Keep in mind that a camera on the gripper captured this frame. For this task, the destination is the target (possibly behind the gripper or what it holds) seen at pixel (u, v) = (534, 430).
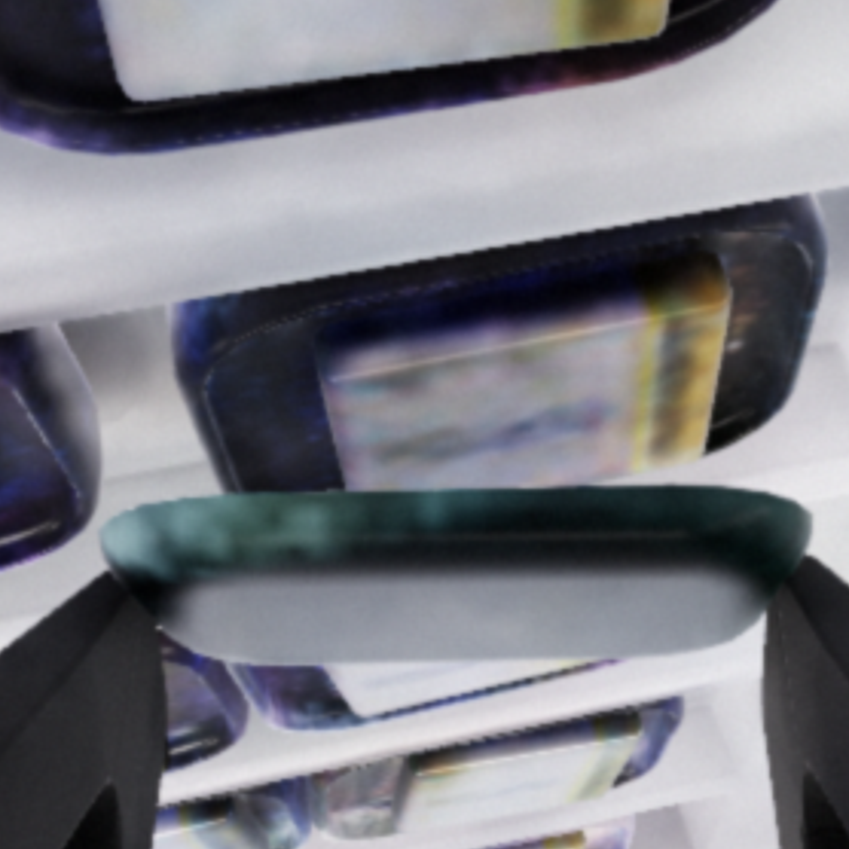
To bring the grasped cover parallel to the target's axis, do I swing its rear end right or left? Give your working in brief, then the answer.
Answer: Leading end at [459, 563]
10 mm back along its center line: [461, 712]
If it were straight, that would be at [490, 704]
The difference has a component of 30.7 px left
At about 14.98 px/mm, that's 30.7 / 14.98 = 2.0 mm
Its rear end leans asin(2.0 / 10) = 12° that way, so its leading end points right
So: right
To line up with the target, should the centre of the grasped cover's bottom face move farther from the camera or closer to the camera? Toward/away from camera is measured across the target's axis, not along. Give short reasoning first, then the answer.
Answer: Leading end at [459, 563], target at [534, 430]
Gap along the axis ≈ 9.4 mm
Pushed straight on, it lands at [433, 443]
Its miss has a component of 11.0 px closer to the camera
Scale that way ≈ 5.86 px/mm
Offset = 11.0 / 5.86 = 1.9 mm
So: farther
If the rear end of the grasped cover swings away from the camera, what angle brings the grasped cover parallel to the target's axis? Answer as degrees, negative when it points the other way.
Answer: -7
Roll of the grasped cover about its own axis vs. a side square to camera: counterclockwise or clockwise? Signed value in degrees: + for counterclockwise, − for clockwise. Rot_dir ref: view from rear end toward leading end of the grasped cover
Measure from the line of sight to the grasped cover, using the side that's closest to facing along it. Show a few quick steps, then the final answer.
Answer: Across its leading end, its midline runs from [129, 570] to [789, 556]
Square to the camera, that would run from [128, 569] to [788, 558]
So it's rolled about 1° counterclockwise
So: 1
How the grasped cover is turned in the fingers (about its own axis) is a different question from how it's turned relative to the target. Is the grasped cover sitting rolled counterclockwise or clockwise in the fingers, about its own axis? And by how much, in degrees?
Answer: 0°
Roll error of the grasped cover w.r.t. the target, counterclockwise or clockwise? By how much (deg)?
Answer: 0°
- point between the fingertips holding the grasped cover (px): [461, 632]
